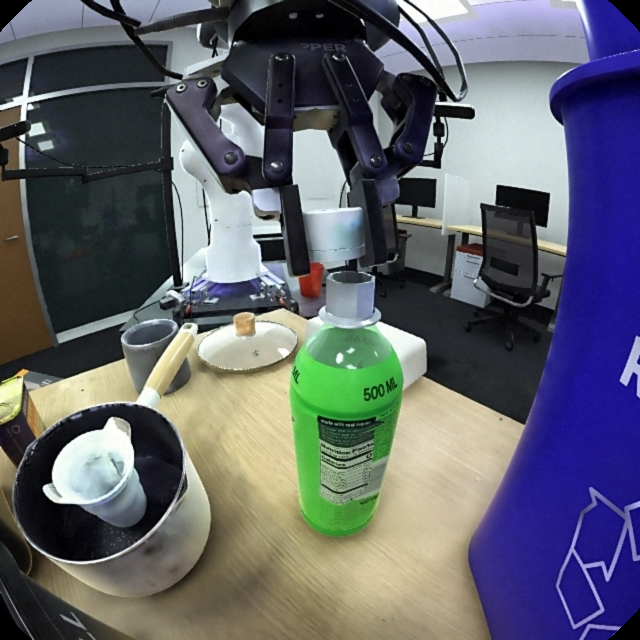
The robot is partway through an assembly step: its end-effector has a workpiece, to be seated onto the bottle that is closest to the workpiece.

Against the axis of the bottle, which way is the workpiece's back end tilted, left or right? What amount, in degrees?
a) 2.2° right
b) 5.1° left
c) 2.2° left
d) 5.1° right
b
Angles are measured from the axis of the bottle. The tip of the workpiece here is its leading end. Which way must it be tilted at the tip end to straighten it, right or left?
left
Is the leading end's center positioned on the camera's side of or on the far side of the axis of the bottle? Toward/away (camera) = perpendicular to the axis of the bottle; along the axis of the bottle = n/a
camera's side
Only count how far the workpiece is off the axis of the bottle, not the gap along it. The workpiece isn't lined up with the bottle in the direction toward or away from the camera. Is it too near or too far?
Too near
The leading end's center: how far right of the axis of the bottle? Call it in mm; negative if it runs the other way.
-9
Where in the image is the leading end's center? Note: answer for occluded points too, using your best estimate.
[332, 255]
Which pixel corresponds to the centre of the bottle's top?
[351, 277]
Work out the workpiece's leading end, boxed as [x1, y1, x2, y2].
[300, 249, 365, 262]
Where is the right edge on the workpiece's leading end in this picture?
[365, 253]
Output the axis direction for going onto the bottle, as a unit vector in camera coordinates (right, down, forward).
[0.00, 0.91, 0.41]
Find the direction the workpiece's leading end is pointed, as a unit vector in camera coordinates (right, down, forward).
[0.09, 0.92, 0.38]
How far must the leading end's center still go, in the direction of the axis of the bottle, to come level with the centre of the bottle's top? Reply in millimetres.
12 mm
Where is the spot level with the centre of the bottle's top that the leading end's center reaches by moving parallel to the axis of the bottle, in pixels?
[332, 281]
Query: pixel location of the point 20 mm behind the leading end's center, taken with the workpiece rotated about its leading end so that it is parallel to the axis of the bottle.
[332, 211]
